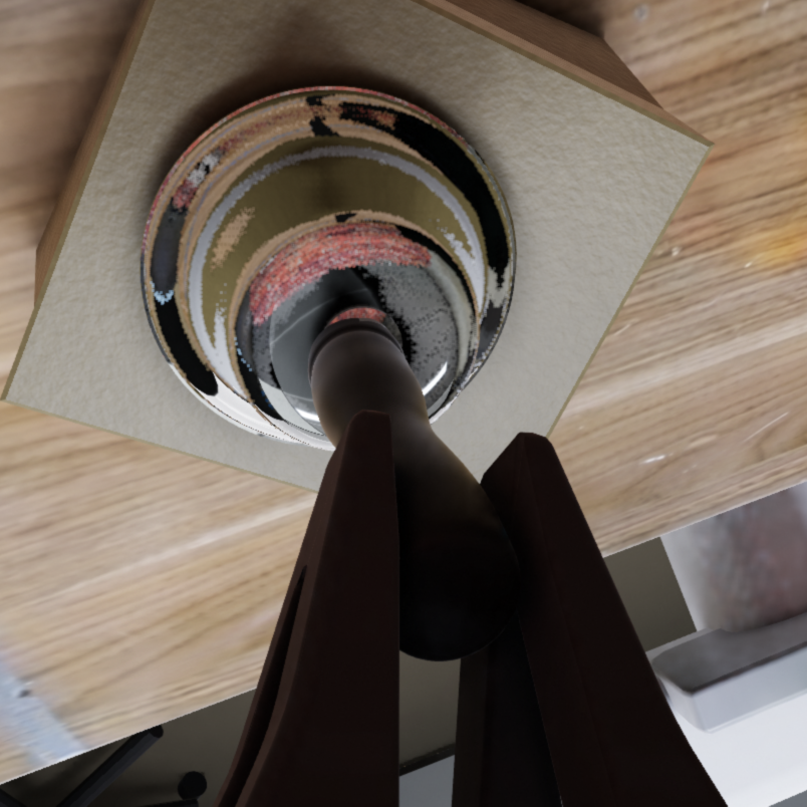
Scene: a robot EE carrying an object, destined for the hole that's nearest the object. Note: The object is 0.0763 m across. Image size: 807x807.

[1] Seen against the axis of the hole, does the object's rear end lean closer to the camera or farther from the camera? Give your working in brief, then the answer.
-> If it were straight, the object would be seen about 22° from end-on
It's seen about 14° from end-on
Its rear end leans 22 - 14 = 8° closer to the camera, so its leading end points farther from the camera
Final answer: closer

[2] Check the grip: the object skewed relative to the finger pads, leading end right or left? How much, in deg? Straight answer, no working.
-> 0 deg

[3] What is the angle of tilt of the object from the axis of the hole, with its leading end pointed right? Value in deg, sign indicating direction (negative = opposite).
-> -3

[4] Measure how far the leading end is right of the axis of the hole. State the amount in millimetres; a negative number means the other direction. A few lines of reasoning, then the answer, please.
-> Leading end at (335, 272), hole at (341, 269)
Gap along the axis ≈ 10.8 mm
Pushed straight in, it lands at (333, 253)
Its miss has a component of 6.4 px left
Scale that way ≈ 4.65 px/mm
Offset = 6.4 / 4.65 = 1.4 mm
Final answer: -1.4

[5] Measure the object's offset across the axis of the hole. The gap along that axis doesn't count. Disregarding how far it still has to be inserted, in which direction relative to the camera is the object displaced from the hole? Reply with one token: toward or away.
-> toward

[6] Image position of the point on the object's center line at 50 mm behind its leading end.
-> (359, 345)

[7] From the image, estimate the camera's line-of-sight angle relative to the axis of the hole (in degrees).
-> 22 deg

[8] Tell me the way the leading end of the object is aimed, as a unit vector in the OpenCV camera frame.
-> [-0.23, -0.26, 0.94]

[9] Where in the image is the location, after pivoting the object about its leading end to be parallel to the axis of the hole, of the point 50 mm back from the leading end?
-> (351, 388)

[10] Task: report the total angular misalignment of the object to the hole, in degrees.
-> 9 deg

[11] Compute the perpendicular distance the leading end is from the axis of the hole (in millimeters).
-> 4.1 mm
